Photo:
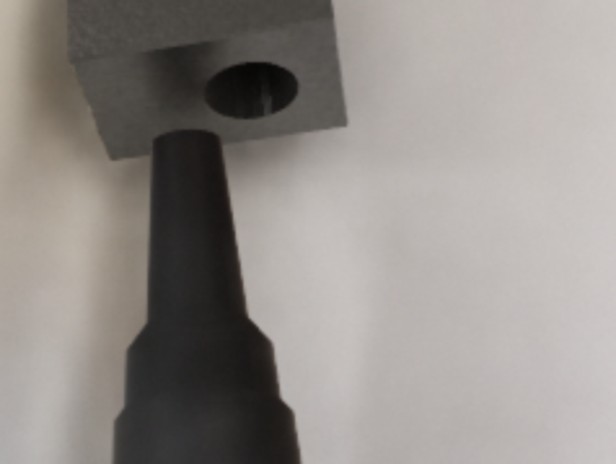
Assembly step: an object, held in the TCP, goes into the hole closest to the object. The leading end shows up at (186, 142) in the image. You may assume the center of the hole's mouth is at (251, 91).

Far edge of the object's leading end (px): (188, 154)
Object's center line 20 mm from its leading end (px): (194, 278)
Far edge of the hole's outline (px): (252, 118)
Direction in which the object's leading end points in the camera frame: [-0.04, -0.94, 0.33]
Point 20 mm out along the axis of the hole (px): (263, 211)
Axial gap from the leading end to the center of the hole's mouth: 5.9 mm
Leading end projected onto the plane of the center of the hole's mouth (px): (184, 108)
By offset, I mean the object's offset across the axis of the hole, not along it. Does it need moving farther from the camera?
No.
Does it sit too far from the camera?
Yes.
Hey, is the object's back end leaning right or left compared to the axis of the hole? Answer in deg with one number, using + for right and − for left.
-1
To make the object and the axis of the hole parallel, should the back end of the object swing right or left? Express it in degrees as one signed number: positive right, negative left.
1
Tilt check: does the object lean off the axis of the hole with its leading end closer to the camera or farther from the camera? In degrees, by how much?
14 degrees closer
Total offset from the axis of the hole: 10.2 mm
